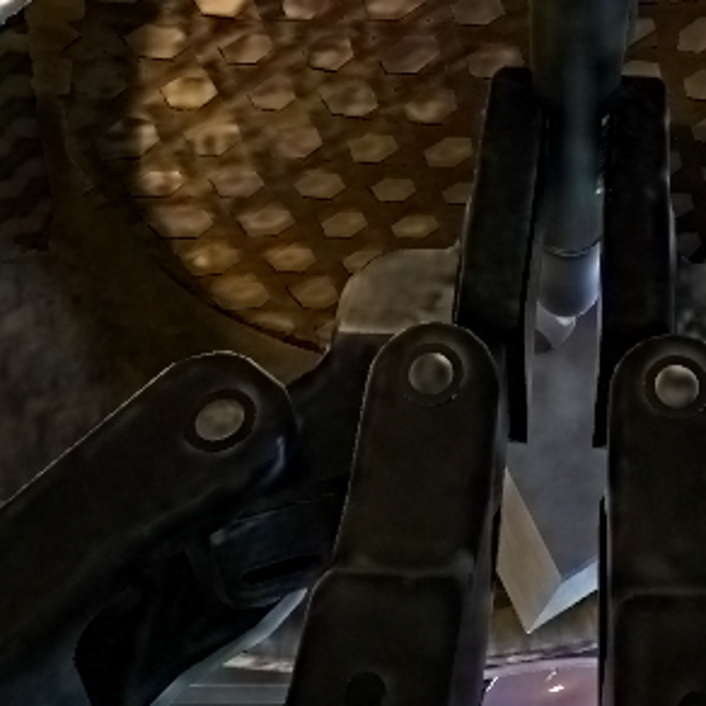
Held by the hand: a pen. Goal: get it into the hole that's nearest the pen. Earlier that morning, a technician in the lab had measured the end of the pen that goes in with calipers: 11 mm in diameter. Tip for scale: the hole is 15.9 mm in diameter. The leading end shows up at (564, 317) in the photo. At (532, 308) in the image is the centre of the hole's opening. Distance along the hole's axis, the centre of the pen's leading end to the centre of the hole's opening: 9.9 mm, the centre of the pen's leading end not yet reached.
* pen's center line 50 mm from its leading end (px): (569, 211)
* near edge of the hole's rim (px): (517, 352)
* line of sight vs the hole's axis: 19 degrees
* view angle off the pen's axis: 16 degrees
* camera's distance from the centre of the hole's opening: 25.7 cm
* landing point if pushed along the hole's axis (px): (558, 336)
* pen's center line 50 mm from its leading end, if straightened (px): (606, 203)
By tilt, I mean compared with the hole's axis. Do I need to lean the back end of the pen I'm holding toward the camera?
No.
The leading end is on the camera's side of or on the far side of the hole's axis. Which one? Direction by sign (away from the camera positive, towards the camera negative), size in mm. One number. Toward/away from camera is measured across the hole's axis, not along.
-3.0
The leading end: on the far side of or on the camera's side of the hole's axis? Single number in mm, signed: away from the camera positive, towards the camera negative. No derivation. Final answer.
-3.0
